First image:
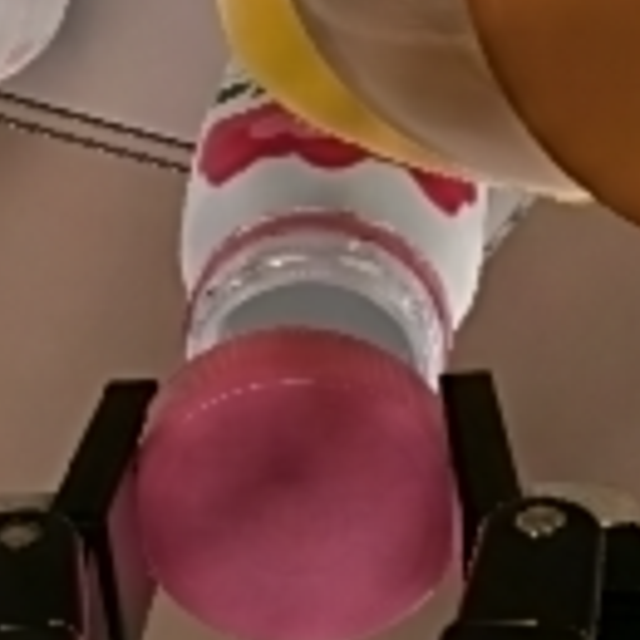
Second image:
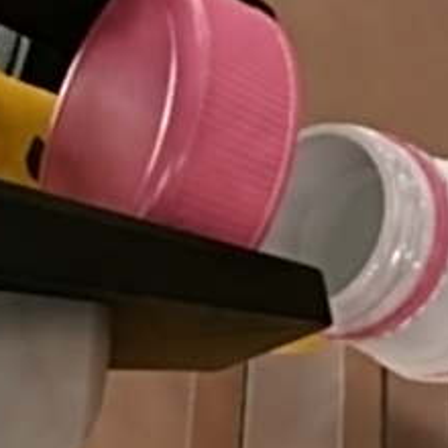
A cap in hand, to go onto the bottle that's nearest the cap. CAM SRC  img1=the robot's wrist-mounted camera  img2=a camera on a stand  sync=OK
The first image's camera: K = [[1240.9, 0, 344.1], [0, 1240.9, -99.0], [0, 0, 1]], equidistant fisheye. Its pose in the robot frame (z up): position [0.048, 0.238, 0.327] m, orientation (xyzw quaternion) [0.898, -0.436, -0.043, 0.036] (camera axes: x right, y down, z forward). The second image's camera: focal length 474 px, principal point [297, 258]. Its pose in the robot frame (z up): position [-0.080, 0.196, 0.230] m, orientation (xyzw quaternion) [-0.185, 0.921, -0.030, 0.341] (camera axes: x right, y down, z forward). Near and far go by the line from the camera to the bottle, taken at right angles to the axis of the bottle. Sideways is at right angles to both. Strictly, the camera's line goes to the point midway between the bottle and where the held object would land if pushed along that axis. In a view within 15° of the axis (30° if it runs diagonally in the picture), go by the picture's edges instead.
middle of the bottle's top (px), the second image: [305, 217]
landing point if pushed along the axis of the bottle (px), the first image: [313, 381]
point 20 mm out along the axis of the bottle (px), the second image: [219, 182]
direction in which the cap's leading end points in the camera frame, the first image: [0.01, -0.01, 1.00]
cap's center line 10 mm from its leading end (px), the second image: [113, 136]
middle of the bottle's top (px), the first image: [310, 378]

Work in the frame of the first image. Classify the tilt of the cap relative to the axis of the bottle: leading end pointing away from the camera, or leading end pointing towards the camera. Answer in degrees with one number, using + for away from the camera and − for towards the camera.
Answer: 5

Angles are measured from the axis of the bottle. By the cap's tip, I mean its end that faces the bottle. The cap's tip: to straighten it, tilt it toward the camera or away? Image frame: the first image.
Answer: Toward, by 5°.
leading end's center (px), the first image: [298, 476]

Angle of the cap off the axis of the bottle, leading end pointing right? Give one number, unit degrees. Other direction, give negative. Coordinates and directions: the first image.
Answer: -1
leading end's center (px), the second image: [186, 164]
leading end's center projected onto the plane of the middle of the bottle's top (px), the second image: [307, 214]

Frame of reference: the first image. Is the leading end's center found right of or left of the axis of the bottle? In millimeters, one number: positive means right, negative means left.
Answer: 0.4

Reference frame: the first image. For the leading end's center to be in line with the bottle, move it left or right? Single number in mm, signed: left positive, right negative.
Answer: 0.4
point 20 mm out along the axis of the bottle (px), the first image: [299, 449]
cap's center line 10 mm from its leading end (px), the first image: [294, 514]

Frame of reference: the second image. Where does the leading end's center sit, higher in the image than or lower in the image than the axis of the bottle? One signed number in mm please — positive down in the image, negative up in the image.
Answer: -0.6
